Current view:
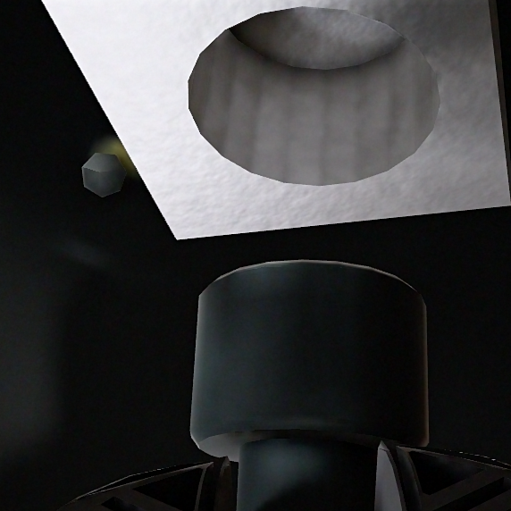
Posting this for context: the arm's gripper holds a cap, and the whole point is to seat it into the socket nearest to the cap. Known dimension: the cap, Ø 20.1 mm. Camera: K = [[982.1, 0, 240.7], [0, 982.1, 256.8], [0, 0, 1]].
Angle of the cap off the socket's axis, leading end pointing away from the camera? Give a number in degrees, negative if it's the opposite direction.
-14

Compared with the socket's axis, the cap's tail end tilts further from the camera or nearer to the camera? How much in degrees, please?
further, 14°

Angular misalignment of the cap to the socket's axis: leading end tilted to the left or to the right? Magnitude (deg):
left, 2°

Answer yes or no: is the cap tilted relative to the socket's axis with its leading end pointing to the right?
no

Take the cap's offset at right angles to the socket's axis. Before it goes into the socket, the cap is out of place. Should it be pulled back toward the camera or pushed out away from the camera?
Pulled back

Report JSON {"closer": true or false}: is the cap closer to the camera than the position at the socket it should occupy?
{"closer": false}
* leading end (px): x=311, y=296
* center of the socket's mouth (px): x=312, y=105
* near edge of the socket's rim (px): x=317, y=6
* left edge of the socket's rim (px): x=186, y=98
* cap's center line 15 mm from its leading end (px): x=307, y=463
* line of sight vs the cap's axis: 71°
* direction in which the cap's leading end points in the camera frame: [0.05, -0.93, 0.36]
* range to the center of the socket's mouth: 10.2 cm
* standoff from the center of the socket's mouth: 22 mm
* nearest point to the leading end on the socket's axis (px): x=299, y=285
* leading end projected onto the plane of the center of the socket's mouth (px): x=322, y=117
